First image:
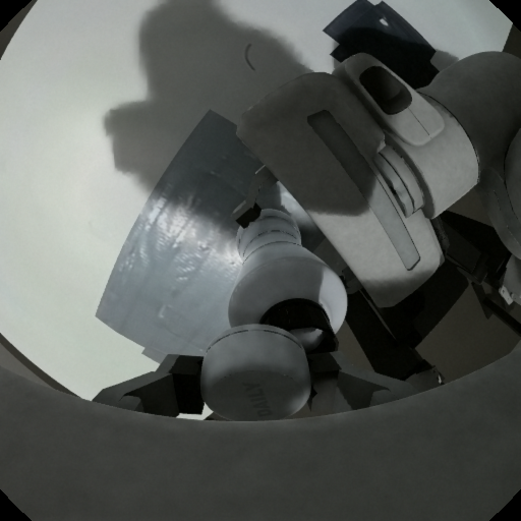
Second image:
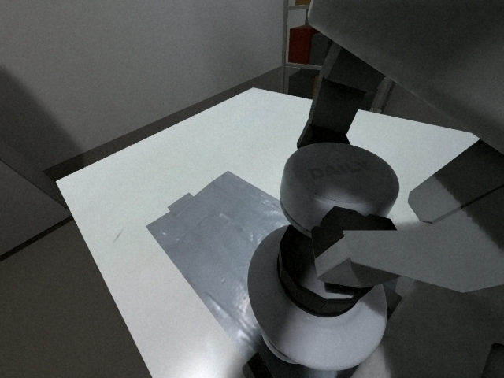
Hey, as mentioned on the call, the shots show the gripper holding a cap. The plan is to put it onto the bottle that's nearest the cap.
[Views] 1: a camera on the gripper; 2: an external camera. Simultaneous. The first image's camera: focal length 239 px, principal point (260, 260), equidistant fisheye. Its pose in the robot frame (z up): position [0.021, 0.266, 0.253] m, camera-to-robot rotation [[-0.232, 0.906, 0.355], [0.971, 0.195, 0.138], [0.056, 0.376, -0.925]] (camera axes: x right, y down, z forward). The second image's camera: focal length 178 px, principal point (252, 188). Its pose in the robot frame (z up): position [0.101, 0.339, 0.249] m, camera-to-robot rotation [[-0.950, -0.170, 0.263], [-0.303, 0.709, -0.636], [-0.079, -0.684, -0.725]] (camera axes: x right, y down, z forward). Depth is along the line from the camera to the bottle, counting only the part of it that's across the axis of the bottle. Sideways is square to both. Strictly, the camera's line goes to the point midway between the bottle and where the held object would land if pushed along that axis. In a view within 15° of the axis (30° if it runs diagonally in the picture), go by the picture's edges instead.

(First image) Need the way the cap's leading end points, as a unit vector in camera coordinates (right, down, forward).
[-0.04, -0.37, 0.93]

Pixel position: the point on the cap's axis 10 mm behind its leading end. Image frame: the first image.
(255, 381)

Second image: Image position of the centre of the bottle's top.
(325, 252)

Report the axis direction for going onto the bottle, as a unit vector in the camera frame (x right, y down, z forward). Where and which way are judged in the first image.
[-0.06, -0.38, 0.92]

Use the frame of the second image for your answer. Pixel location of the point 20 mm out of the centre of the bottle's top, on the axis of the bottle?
(340, 223)

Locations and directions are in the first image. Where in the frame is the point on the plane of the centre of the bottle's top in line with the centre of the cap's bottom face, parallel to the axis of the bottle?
(254, 352)

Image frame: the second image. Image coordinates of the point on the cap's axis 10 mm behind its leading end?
(332, 185)

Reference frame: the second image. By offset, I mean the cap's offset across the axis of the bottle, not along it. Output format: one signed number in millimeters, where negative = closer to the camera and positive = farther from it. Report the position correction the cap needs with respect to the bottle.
-19.1

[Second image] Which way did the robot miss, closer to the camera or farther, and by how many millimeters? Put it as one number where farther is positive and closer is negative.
+19.1 mm

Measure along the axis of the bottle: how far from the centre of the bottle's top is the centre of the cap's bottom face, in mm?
5.9 mm

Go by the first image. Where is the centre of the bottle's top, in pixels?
(300, 355)

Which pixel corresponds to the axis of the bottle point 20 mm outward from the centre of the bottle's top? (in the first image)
(310, 391)

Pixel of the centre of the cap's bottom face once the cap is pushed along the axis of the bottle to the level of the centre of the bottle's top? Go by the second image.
(323, 209)

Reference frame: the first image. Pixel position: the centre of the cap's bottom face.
(254, 362)

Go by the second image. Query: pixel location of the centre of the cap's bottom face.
(326, 201)

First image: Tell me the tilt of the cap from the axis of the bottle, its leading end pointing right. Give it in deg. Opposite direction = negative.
+1

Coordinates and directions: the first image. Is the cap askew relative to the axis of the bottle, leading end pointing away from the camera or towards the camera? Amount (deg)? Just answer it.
1 degree away
